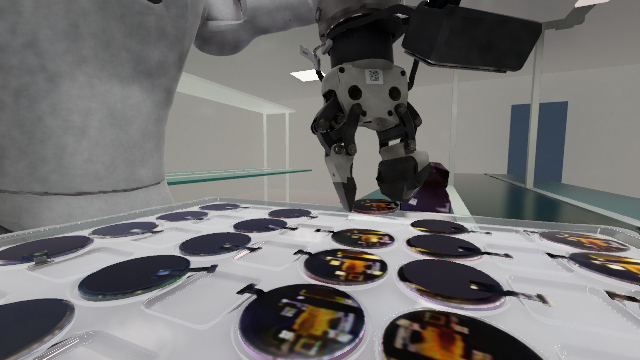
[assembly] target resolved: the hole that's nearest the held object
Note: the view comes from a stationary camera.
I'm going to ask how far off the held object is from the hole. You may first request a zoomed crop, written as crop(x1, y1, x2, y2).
crop(310, 140, 430, 260)
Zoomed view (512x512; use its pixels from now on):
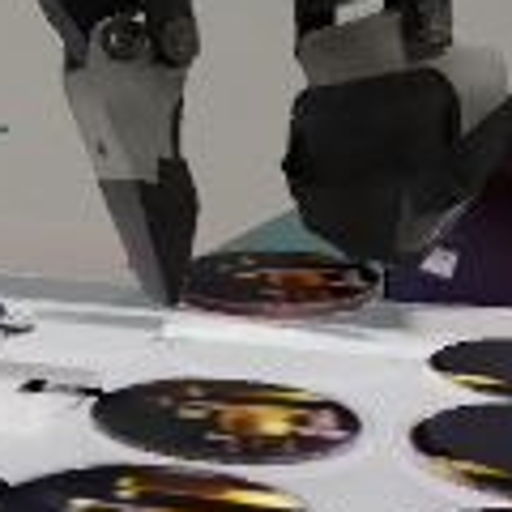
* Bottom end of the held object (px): (271, 288)
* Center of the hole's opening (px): (279, 346)
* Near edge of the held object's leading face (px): (270, 320)
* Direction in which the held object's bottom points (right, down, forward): [0.04, 0.99, 0.17]
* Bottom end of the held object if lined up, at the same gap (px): (280, 292)
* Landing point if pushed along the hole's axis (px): (270, 342)
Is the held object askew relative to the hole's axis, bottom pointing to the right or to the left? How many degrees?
Right, 1°
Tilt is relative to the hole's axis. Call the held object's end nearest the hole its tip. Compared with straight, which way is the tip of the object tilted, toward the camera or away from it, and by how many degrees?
Away from the camera, 5°
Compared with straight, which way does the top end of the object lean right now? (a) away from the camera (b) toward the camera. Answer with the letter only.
b
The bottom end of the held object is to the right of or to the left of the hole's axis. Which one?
Left
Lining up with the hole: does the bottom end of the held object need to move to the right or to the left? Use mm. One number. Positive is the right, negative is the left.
2.0
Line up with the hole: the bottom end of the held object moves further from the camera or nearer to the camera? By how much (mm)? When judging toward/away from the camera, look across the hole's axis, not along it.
Hard to tell from this view: probably between 9.0 mm nearer and 8.0 mm further. I'd look again from closer, or from another side.
